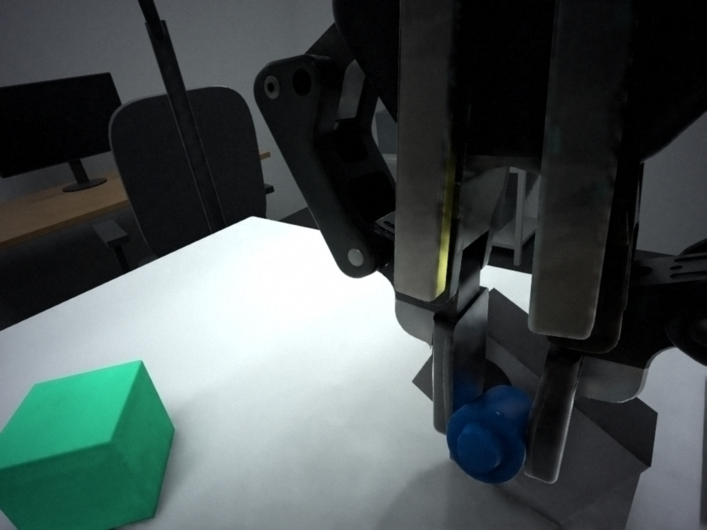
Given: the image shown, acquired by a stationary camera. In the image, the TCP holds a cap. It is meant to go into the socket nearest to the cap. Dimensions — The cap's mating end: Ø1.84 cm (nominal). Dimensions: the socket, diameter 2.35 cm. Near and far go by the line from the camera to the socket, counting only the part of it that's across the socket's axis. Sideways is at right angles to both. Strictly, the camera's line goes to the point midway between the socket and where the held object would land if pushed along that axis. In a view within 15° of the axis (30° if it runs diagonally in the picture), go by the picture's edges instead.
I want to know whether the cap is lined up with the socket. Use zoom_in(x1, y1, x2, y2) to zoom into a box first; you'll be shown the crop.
zoom_in(400, 250, 680, 530)
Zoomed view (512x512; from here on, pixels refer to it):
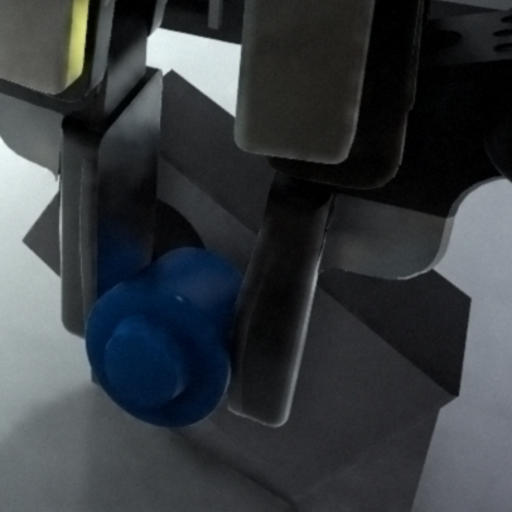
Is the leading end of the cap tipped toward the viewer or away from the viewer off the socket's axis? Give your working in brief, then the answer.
If it were straight, the cap would be seen about 38° from end-on
It's seen about 24° from end-on
Its tail end leans 38 - 24 = 14° toward the viewer, so its leading end points away from the viewer
Answer: Away
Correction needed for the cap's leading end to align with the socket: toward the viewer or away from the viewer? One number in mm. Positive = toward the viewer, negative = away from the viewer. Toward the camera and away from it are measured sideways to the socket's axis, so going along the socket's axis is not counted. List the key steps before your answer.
Leading end at (199, 299), socket at (141, 253)
Gap along the axis ≈ 7.9 mm
Pushed straight in, it lands at (214, 275)
Its miss has a component of 27.5 px toward the viewer
Scale that way ≈ 4.69 px/mm
Offset = 27.5 / 4.69 = 5.9 mm
Answer: -5.9
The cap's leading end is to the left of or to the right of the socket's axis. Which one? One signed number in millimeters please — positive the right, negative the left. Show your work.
Leading end at (199, 299), socket at (141, 253)
Gap along the axis ≈ 7.9 mm
Pushed straight in, it lands at (214, 275)
Its miss has a component of 71.3 px to the right
Scale that way ≈ 6.42 px/mm
Offset = 71.3 / 6.42 = 11.1 mm
Answer: 11.1
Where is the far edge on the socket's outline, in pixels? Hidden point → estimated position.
(112, 295)
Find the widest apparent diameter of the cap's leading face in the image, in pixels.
118 px
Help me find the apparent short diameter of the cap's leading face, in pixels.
95 px
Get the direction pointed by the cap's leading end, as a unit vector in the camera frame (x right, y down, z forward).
[0.57, -0.02, 0.82]
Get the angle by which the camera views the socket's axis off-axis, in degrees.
37°
